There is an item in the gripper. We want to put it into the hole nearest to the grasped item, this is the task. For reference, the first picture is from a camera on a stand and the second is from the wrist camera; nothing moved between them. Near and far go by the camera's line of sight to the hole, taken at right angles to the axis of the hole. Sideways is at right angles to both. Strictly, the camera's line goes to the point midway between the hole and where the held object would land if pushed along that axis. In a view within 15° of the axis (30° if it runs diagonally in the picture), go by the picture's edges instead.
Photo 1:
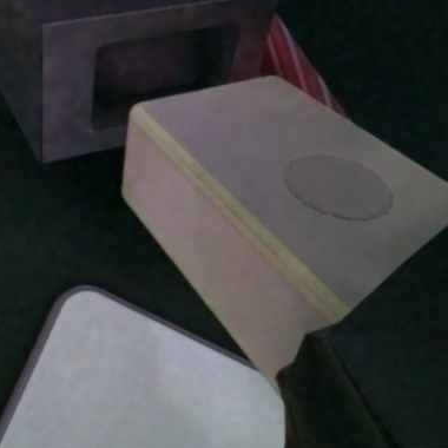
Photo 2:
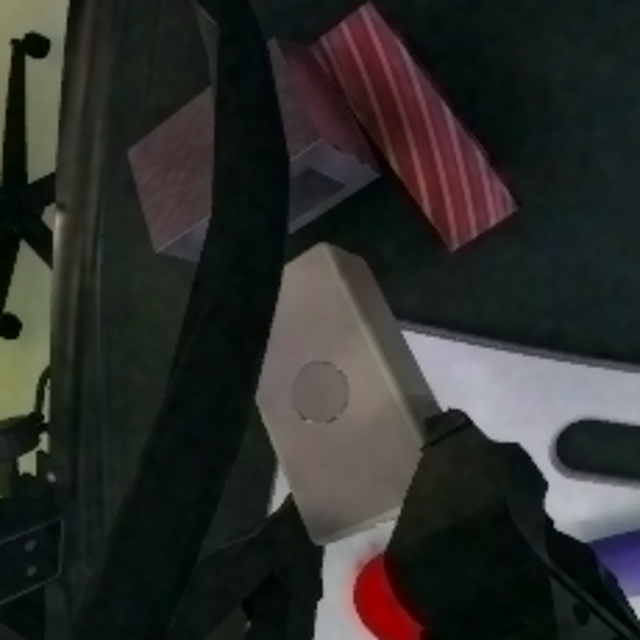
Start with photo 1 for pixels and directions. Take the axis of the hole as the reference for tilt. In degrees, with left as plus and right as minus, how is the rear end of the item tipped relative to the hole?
-4°
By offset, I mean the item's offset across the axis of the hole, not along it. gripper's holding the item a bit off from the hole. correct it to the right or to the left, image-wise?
to the right
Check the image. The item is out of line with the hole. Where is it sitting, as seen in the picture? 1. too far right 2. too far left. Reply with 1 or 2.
2
